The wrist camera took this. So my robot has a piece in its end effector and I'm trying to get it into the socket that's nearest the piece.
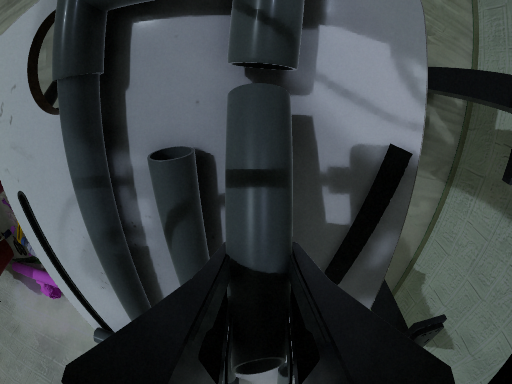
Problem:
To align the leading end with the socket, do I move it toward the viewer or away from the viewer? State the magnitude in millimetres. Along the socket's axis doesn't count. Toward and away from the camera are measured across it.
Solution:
Hard to tell from this view: somewhere between 7.0 mm toward and 17.0 mm away. I'd look again from closer, or from another side.

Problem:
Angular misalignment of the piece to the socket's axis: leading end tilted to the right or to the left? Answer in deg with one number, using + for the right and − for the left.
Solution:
-5

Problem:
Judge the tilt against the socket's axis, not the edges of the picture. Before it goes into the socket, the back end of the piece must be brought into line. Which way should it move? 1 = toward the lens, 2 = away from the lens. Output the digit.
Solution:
2

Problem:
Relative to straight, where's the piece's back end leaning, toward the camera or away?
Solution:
It's leaning toward the camera.

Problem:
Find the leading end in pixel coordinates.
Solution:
(258, 97)

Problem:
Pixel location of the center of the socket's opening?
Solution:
(262, 65)

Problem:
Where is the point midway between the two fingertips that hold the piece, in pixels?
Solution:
(259, 254)

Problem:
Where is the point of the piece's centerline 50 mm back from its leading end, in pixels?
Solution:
(258, 218)

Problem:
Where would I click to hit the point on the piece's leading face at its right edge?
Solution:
(290, 98)

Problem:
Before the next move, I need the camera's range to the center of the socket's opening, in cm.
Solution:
10.8 cm

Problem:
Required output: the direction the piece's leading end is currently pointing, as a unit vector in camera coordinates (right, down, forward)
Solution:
[0.00, -1.00, 0.01]

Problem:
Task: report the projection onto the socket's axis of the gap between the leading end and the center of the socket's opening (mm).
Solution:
14.4 mm

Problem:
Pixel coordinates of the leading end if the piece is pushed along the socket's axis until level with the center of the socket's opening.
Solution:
(261, 63)
